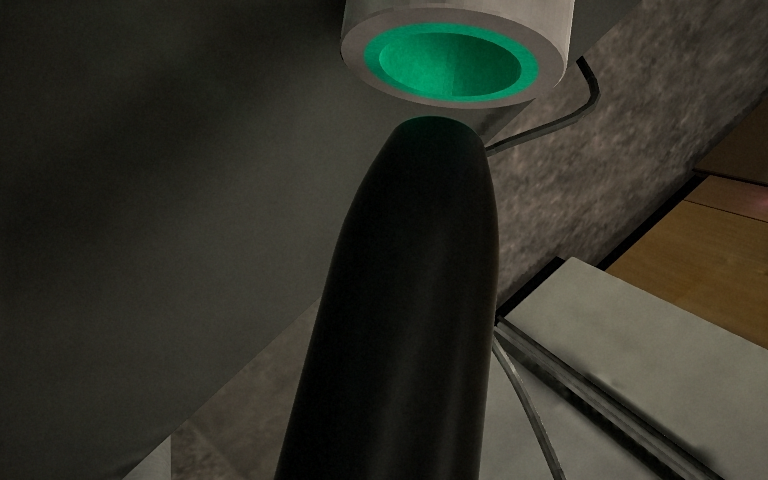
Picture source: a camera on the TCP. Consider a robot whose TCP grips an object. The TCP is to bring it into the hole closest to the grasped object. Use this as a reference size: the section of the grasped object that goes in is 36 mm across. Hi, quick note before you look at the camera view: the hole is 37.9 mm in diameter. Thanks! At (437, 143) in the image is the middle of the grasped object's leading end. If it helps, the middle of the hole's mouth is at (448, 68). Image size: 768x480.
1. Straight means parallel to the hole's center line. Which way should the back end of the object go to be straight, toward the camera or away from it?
Away from the camera, by 20°.
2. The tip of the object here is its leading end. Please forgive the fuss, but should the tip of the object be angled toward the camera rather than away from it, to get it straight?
Yes
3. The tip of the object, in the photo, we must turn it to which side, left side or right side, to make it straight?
left
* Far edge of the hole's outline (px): (445, 95)
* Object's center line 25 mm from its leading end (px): (422, 226)
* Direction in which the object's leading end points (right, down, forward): [0.19, -0.89, 0.41]
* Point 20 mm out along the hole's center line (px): (438, 141)
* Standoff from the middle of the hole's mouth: 21 mm
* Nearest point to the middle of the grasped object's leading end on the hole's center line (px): (438, 143)
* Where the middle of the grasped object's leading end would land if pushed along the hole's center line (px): (447, 68)
